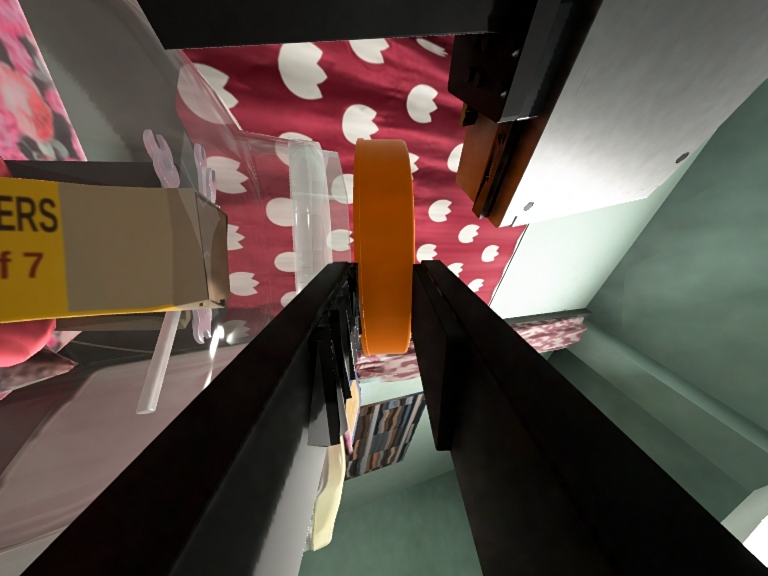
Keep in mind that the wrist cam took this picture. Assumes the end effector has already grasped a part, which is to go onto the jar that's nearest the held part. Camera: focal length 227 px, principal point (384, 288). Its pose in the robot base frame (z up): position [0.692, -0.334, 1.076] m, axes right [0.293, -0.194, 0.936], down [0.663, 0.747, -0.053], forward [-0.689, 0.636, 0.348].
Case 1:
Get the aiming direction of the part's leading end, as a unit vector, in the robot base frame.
[-0.27, 0.21, -0.94]

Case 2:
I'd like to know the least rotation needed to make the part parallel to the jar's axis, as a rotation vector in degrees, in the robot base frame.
[-12, -16, 0]

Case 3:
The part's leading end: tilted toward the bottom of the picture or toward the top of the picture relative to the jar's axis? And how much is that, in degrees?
down, 1°

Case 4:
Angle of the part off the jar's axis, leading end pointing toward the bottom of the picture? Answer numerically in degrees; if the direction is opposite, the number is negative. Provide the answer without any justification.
1

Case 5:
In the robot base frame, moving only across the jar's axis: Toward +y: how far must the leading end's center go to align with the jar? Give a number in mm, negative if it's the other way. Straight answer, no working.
2.2

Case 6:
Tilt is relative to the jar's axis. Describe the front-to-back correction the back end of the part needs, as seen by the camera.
Leaning away from the camera

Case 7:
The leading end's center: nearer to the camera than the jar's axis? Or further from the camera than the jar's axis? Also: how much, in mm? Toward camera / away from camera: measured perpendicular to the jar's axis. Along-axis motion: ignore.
Can't tell exactly from this view: somewhere between 16.0 mm nearer and 1.0 mm further. A closer look or another angle would help.
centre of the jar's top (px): (331, 256)
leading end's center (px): (365, 254)
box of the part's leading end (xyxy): [353, 138, 371, 356]
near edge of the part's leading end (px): (354, 254)
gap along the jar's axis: 19.6 mm
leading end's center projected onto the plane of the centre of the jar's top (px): (331, 254)
